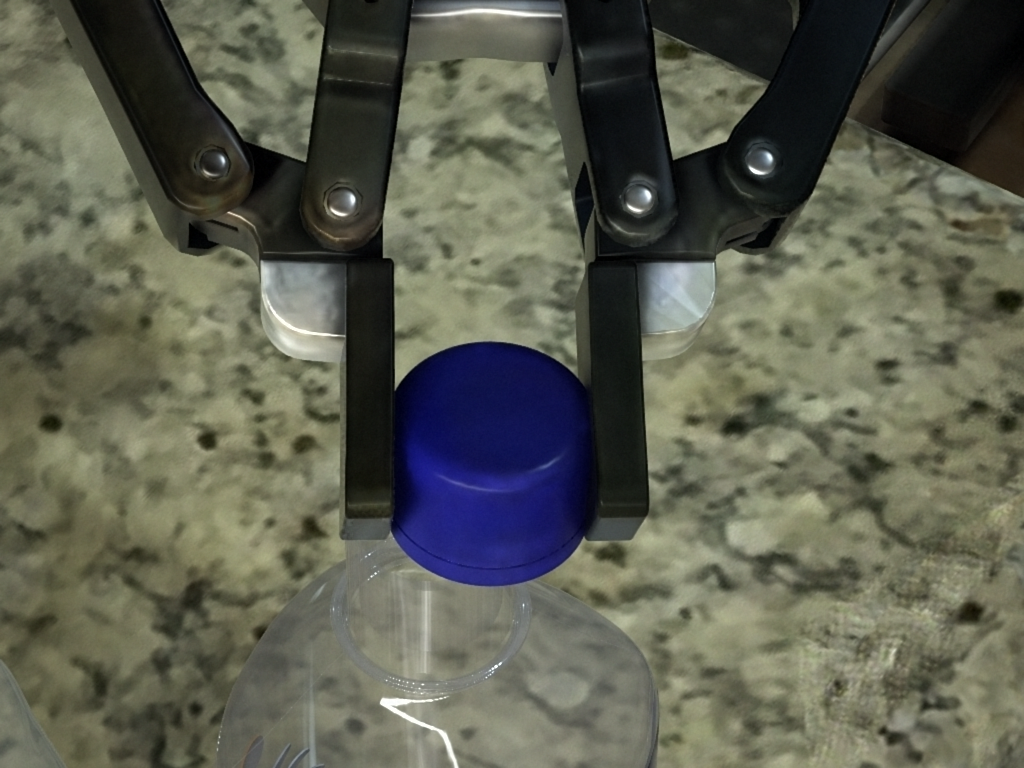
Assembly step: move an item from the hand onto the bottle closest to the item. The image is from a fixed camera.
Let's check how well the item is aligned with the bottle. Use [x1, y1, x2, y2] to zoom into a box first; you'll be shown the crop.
[240, 210, 660, 630]
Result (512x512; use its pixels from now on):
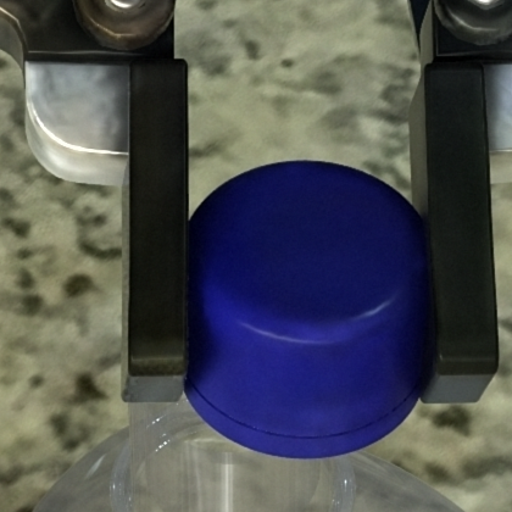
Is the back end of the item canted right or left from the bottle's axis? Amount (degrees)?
right, 1 degree
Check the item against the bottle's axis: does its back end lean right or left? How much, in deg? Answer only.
right, 1 degree
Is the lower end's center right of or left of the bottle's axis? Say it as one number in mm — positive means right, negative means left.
8.4
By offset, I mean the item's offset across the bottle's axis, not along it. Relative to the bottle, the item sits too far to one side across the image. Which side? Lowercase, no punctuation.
right
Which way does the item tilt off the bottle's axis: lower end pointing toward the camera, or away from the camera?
toward
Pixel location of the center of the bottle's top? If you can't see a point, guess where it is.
[231, 381]
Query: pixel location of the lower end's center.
[301, 365]
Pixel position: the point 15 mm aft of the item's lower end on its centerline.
[306, 281]
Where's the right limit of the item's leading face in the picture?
[425, 369]
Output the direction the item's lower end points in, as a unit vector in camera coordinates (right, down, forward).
[-0.04, 0.68, 0.73]
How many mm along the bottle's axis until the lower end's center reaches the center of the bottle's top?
3.4 mm
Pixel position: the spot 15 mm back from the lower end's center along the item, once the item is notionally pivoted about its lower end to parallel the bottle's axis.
[303, 285]
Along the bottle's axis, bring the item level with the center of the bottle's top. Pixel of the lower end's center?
[301, 383]
